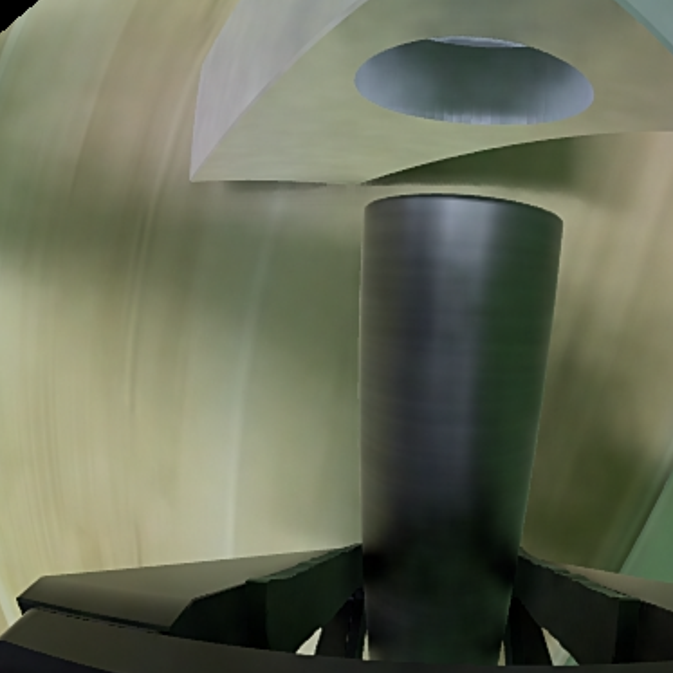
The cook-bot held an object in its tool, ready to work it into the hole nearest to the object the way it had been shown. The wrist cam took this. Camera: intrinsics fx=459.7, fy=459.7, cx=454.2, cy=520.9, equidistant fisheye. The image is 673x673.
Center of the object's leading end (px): [464, 210]
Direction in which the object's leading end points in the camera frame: [0.07, -0.86, -0.50]
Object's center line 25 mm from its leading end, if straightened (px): [453, 355]
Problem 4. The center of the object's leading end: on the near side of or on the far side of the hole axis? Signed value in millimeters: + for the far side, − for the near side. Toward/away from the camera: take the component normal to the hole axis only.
+11
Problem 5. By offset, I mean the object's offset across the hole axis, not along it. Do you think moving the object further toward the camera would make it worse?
No
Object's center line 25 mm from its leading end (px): [453, 355]
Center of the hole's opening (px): [473, 89]
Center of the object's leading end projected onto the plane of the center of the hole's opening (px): [471, 114]
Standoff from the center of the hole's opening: 18 mm
